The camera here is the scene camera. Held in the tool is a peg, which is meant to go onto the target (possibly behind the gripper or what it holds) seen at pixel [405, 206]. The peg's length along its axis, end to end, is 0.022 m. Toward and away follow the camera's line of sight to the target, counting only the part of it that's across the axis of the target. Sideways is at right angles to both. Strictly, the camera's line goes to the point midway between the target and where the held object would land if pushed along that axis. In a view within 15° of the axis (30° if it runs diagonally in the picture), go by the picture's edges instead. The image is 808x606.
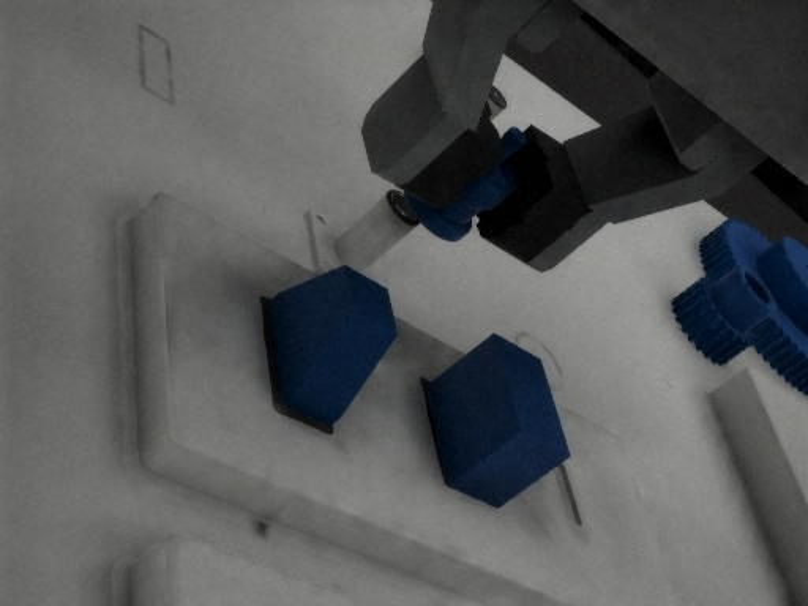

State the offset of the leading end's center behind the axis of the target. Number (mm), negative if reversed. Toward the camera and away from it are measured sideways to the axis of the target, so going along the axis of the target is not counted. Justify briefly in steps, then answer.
Leading end at (431, 211), target at (405, 206)
Gap along the axis ≈ 4.2 mm
Pushed straight on, it lands at (415, 225)
Its miss has a component of 4.7 px toward the viewer
Scale that way ≈ 2.23 px/mm
Offset = 4.7 / 2.23 = 2.1 mm
Answer: -2.1
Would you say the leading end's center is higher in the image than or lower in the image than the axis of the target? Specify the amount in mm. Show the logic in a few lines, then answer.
Leading end at (431, 211), target at (405, 206)
Gap along the axis ≈ 4.2 mm
Pushed straight on, it lands at (415, 225)
Its miss has a component of 21.4 px toward the bottom of the picture
Scale that way ≈ 5.46 px/mm
Offset = 21.4 / 5.46 = 3.9 mm
Answer: 3.9 mm lower
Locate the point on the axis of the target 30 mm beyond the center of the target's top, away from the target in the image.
(522, 101)
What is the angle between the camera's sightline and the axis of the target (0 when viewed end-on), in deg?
66
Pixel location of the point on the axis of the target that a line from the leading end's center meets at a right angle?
(420, 192)
